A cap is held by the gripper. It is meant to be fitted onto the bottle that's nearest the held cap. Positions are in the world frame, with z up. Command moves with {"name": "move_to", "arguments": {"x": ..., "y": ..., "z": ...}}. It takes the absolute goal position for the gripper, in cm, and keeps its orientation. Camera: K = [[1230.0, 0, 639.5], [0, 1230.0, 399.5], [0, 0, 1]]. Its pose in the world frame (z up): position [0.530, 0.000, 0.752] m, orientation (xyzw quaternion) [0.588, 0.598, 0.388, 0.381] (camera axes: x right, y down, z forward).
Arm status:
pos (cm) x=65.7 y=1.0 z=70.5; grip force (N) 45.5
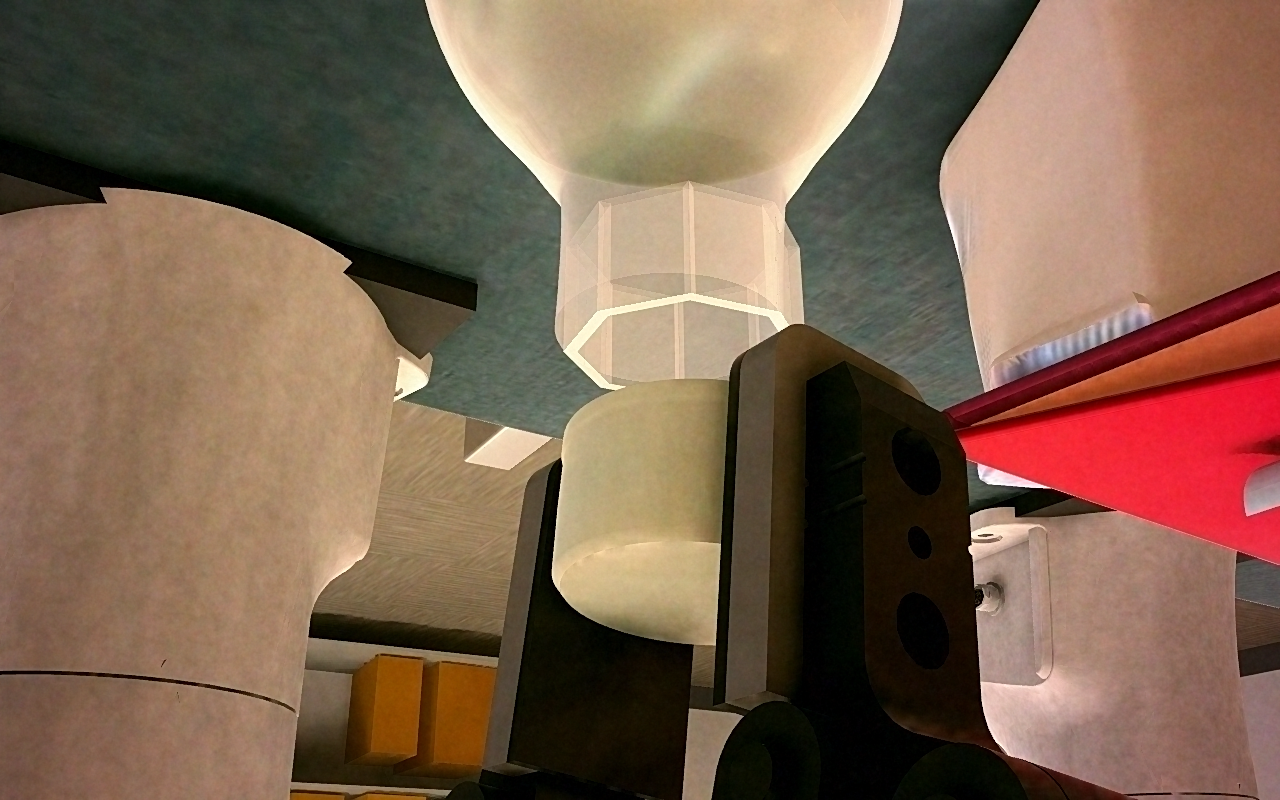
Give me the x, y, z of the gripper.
x=65.7 y=1.0 z=70.5

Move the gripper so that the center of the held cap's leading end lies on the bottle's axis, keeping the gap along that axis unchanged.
{"name": "move_to", "arguments": {"x": 65.0, "y": 0.8, "z": 70.5}}

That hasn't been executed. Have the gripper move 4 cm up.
{"name": "move_to", "arguments": {"x": 65.7, "y": 1.0, "z": 74.5}}
